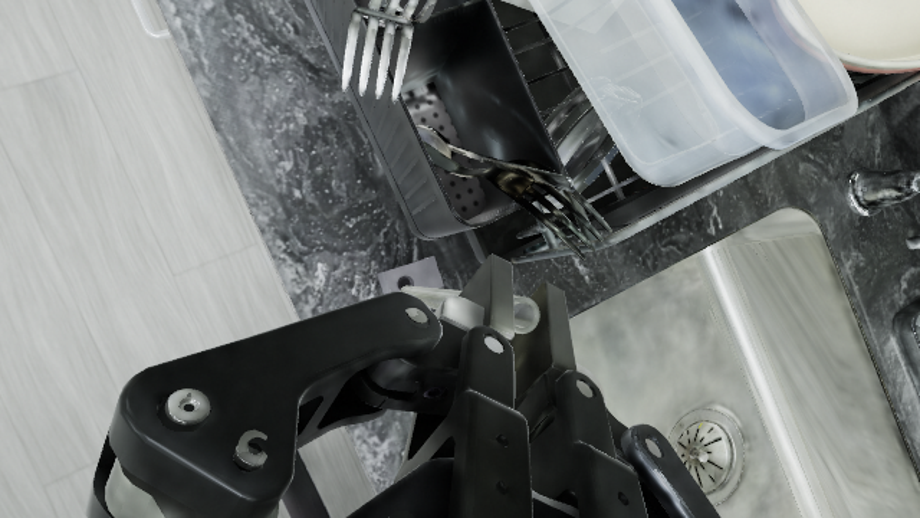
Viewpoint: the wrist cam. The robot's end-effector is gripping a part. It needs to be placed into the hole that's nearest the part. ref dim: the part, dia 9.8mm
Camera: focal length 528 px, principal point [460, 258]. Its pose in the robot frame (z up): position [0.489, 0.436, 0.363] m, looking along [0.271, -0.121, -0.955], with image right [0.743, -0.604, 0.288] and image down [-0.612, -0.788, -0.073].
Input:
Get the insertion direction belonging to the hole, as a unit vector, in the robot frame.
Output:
[0.00, 0.00, -1.00]
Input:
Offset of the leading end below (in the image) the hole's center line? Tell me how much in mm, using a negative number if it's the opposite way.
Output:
6.3
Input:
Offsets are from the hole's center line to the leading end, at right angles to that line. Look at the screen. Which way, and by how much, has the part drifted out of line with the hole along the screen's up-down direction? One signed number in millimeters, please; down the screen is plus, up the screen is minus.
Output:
+6.3 mm
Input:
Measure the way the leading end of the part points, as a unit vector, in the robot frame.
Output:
[0.06, 0.00, -1.00]
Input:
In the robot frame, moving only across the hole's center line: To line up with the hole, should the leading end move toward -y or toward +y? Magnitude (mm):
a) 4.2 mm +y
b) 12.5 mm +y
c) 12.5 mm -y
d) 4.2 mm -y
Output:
a
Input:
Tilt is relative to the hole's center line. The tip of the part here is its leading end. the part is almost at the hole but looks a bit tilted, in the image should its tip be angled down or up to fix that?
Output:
its tip should be angled down.
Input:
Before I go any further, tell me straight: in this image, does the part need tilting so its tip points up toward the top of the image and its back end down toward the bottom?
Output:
No
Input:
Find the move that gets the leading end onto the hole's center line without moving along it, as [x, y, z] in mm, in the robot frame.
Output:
[4.8, 4.2, 0.0]
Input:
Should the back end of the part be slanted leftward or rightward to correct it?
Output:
It should be slanted rightward.
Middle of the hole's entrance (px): [405, 284]
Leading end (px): [407, 293]
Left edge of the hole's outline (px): [397, 283]
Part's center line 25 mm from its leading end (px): [413, 294]
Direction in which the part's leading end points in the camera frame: [-0.24, 0.04, 0.97]
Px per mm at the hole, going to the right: 1.5
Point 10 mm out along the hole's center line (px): [408, 283]
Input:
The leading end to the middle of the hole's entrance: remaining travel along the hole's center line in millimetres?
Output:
Can't tell exactly from nearly end-on: roughly 2 to 38 mm. A look from the side would help.
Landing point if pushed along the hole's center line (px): [404, 293]
